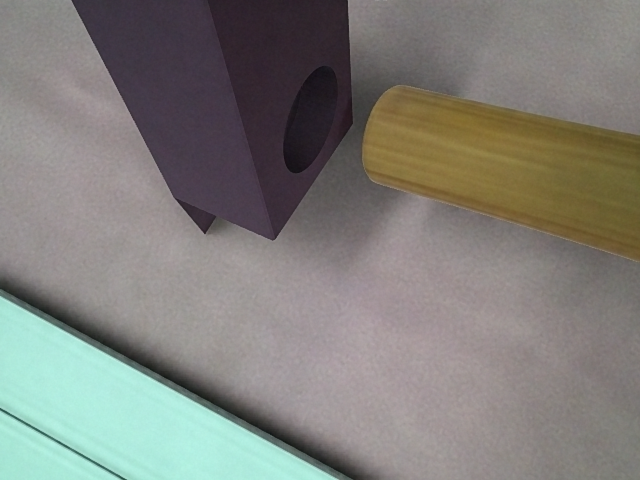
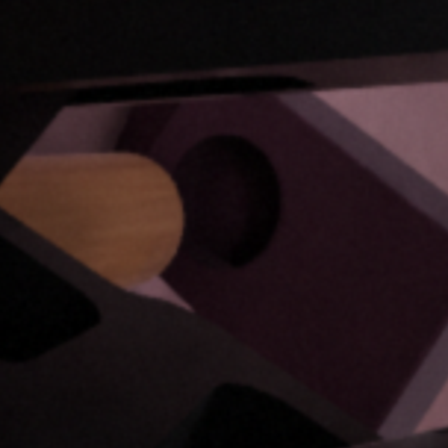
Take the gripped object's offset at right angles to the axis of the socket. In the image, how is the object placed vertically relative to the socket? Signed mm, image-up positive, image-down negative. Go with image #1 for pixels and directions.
+3.1 mm
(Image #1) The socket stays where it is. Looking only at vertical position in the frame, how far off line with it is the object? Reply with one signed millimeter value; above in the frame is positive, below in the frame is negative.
+3.1 mm
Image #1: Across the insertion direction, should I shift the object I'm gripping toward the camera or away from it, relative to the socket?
I should shift it toward the camera.
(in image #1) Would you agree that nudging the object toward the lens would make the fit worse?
No
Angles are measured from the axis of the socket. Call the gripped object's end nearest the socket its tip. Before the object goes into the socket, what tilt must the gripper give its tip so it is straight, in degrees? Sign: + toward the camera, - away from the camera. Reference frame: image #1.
+12°
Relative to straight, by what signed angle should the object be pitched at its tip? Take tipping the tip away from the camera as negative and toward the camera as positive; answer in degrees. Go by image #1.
+12°
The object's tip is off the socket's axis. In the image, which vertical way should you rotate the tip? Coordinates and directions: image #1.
Up
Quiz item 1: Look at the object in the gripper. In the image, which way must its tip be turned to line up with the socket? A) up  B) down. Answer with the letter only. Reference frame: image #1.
A
